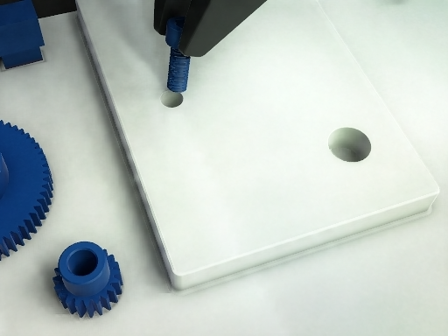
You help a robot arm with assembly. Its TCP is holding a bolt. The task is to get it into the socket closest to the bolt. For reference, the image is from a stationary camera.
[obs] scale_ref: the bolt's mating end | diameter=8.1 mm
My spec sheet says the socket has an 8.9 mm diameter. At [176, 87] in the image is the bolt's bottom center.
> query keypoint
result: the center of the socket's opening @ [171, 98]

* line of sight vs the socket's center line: 41 degrees

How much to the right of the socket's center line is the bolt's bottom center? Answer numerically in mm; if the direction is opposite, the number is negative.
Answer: 2.1

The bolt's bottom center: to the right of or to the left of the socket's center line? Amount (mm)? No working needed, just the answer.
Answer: 2.1 mm right

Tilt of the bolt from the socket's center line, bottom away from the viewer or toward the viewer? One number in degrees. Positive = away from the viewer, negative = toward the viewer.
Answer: -16

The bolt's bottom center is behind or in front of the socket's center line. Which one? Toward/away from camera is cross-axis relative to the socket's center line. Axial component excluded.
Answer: behind

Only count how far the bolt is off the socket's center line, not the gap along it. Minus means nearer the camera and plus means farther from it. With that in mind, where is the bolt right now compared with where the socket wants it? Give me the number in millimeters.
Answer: +3.6 mm
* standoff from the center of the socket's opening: 2.5 mm
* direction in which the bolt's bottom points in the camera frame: [-0.14, 0.77, 0.62]
